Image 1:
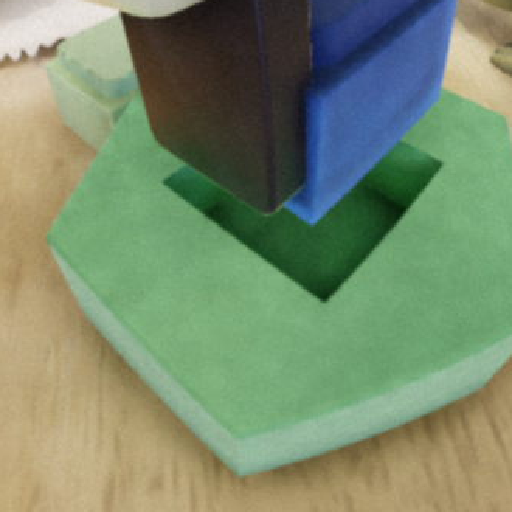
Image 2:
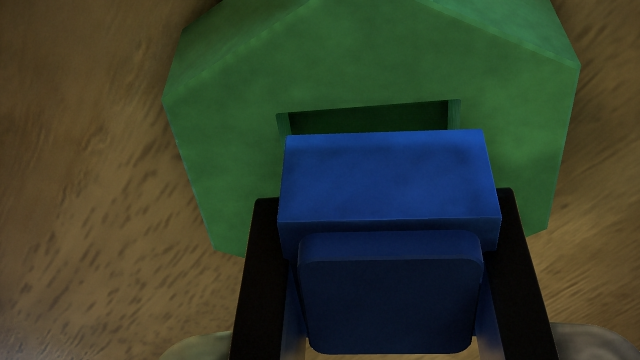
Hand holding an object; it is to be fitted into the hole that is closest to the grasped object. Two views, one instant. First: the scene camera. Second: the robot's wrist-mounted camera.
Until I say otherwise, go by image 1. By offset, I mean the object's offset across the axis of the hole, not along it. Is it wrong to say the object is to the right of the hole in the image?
Yes

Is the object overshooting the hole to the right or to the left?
left

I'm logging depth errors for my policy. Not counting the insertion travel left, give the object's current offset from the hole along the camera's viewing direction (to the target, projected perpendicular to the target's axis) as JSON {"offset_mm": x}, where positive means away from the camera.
{"offset_mm": 3.7}

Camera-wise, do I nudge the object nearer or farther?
nearer

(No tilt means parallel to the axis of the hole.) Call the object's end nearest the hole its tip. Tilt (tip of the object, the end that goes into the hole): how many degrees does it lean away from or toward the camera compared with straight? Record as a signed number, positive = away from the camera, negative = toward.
2°

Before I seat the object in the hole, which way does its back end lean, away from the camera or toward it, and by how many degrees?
Toward the camera, by 2 degrees.

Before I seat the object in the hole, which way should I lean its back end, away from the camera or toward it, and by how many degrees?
Away from the camera, by 2 degrees.

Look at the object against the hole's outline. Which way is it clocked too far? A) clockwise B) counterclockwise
A

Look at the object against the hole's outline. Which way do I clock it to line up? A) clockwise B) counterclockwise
B

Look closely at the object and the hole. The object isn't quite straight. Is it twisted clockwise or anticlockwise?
clockwise
